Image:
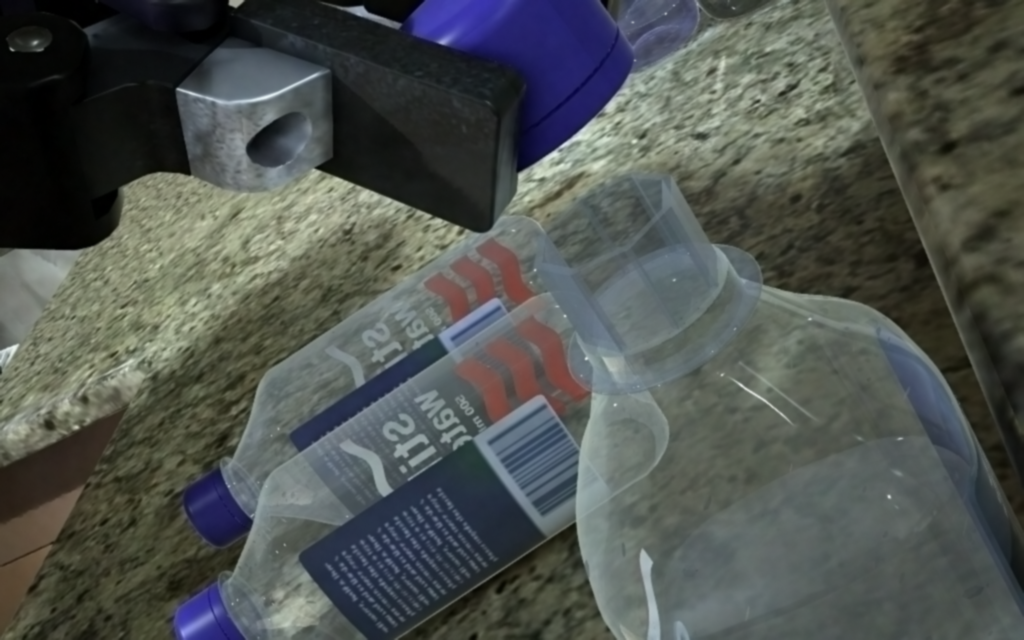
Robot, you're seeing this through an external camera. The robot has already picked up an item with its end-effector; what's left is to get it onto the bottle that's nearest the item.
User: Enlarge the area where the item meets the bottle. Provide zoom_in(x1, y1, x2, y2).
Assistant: zoom_in(380, 0, 870, 490)
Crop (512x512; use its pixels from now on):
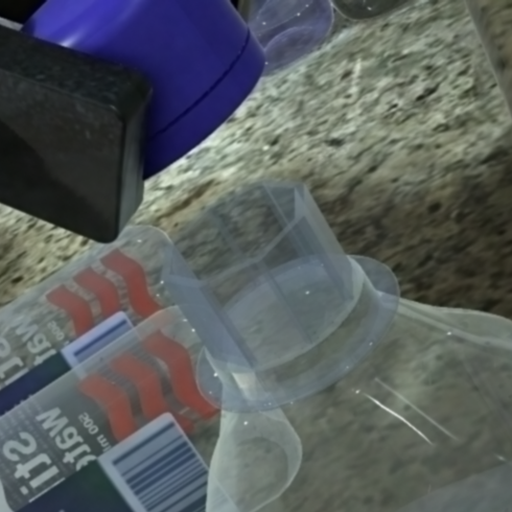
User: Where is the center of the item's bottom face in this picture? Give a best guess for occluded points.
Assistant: (175, 119)
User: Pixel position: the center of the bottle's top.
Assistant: (231, 231)
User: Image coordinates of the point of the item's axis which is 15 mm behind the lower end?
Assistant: (105, 29)
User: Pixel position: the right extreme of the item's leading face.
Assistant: (264, 49)
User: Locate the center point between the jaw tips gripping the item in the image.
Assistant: (190, 80)
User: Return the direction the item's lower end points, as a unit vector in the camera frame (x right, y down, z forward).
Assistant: [0.60, 0.70, 0.39]
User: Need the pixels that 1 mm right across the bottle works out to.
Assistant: 7.2
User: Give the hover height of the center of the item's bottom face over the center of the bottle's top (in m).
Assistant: 0.0187 m
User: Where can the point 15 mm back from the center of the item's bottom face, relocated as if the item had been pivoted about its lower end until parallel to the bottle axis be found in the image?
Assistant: (115, 24)
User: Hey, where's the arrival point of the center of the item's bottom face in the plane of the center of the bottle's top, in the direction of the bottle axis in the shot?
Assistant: (242, 227)
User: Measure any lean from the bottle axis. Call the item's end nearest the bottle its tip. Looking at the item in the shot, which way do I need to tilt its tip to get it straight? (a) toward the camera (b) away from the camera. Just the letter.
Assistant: b
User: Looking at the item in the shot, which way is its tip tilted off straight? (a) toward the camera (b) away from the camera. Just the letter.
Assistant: a
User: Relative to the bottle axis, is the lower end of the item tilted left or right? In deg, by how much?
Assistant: Right, 5.2 deg
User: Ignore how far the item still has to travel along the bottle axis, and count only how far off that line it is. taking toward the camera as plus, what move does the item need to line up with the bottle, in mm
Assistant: -1.0 mm
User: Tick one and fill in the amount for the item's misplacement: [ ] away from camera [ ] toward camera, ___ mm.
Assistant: Toward camera, 1.0 mm
